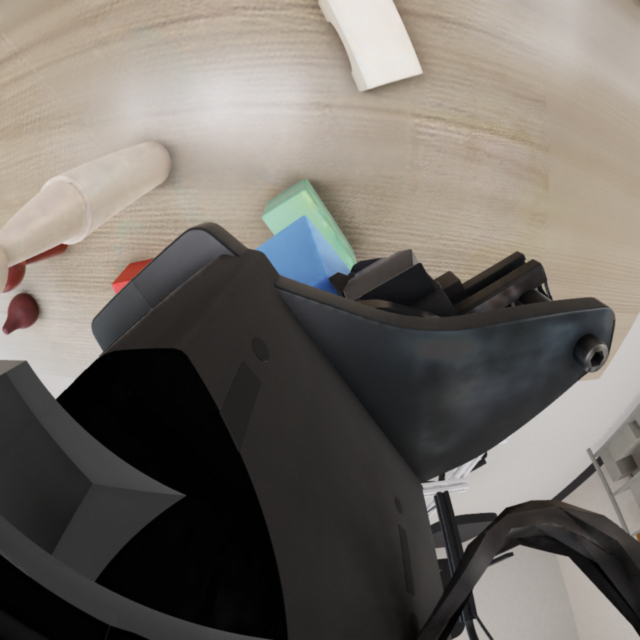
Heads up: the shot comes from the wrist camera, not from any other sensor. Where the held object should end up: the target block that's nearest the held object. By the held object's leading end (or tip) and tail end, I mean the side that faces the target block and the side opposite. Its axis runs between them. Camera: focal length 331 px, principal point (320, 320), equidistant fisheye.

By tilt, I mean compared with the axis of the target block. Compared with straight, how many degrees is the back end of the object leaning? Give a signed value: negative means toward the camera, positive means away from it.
+9°

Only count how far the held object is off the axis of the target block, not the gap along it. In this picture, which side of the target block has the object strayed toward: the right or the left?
It has strayed toward the right.

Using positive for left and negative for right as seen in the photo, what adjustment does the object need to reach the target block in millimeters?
+2.4 mm

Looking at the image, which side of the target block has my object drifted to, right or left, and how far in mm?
Right, 2.4 mm

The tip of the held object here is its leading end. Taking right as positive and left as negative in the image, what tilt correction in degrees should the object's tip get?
9°

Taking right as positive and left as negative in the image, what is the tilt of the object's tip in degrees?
-9°

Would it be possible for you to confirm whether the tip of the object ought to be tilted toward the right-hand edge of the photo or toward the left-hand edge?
It ought to be tilted toward the right-hand edge.

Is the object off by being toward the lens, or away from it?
Toward the lens, 13.1 mm.
